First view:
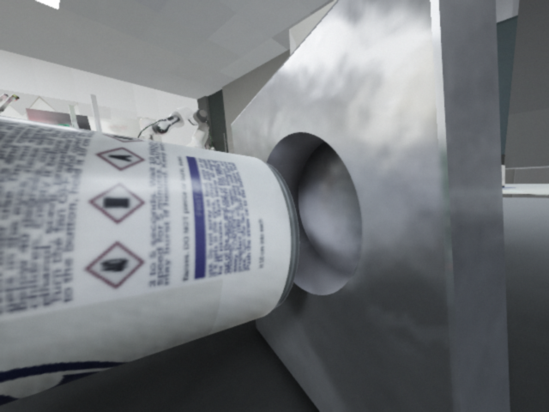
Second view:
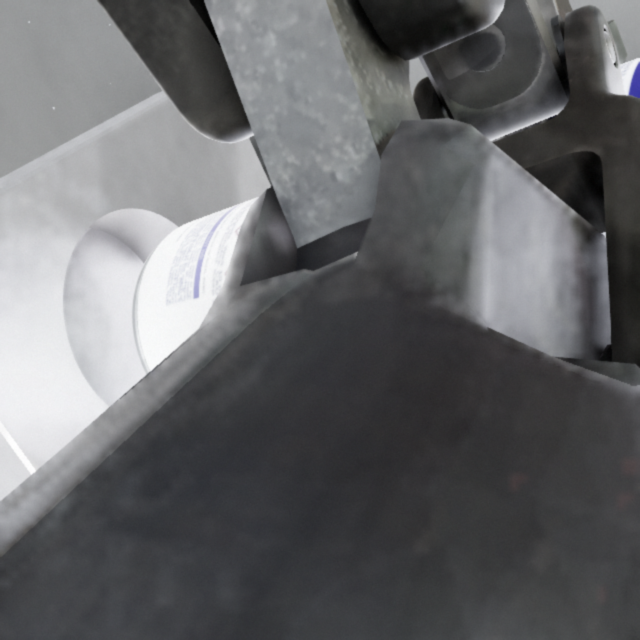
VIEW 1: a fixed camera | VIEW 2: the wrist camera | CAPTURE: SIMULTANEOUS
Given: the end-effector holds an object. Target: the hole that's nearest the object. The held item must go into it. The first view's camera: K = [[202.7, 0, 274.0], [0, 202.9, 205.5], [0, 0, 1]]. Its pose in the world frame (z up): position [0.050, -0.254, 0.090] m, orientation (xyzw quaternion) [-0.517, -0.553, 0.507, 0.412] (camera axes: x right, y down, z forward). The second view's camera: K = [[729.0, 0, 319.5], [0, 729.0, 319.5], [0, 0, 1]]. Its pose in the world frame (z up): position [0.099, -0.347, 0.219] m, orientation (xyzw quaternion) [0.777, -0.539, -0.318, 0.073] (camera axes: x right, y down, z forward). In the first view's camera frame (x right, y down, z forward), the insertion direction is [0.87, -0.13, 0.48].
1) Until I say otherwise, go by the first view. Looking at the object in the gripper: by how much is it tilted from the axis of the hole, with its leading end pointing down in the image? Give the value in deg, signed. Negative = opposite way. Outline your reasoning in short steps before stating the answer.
Leading end at (253, 233)
50 mm back along its center line: (90, 244)
If it were straight, that would be at (96, 266)
The difference has a component of 22.5 px up in the image
At about 3.57 px/mm, that's 22.5 / 3.57 = 6.3 mm
Its tail end leans asin(6.3 / 50) = 7° that way, so its leading end points down in the image
=> 7
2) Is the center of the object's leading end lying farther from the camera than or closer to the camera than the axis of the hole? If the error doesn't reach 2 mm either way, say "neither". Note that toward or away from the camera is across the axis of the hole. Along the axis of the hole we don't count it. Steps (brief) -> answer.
The first view: leading end at (253, 233), hole at (295, 214)
The second view: leading end at (217, 325), hole at (153, 315)
Let g be the gap along the axis, d the offset away from the first view's camera, and s the offset downward in the first view
s ≈ 4.1 mm
In the first view it looks 17.9 mm out along the axis: 0.83 g + 0.56 d - 0.02 s = 17.9
In the second view it looks 6.5 mm across the axis (down is positive): 0.83 d - 0.56 s = 6.5
Solving: g = 14.5 mm, d = 10.6 mm
=> farther
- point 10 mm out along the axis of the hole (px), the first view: (273, 218)
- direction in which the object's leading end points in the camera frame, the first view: [0.83, 0.01, 0.56]
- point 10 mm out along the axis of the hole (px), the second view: (179, 310)
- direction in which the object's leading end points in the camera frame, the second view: [-0.74, 0.14, 0.66]
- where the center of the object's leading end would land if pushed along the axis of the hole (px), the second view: (180, 332)
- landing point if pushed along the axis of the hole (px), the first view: (283, 226)
